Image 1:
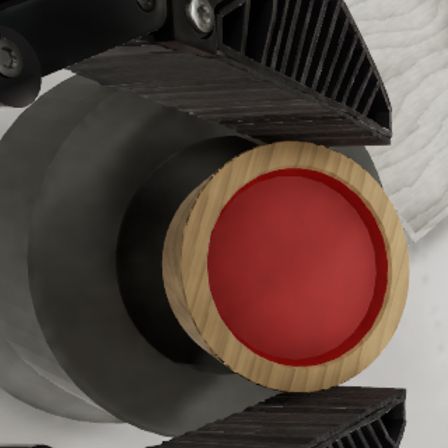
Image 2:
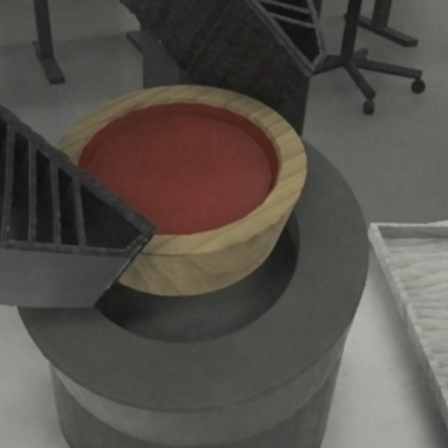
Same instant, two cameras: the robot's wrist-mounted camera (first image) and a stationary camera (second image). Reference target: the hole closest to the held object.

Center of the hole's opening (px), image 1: [241, 258]
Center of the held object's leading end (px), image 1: [265, 268]
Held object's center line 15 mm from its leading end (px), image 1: [302, 268]
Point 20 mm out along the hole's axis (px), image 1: [293, 272]
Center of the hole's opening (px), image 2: [185, 239]
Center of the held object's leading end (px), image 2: [180, 218]
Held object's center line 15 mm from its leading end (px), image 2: [177, 166]
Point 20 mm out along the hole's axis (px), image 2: [177, 186]
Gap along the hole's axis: 10 mm
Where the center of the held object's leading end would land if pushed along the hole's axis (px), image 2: [183, 242]
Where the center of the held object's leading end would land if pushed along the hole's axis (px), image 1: [241, 262]

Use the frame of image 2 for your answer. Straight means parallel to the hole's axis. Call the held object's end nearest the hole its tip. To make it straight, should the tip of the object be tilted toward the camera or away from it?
The tip should be tilted 9° away from the camera.

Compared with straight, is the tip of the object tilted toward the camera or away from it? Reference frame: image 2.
The tip is tilted 9° toward the camera.

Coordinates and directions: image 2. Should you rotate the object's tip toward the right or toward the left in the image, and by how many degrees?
Toward the right, 4°

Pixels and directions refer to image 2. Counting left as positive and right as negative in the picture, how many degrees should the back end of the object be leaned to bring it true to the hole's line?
4°
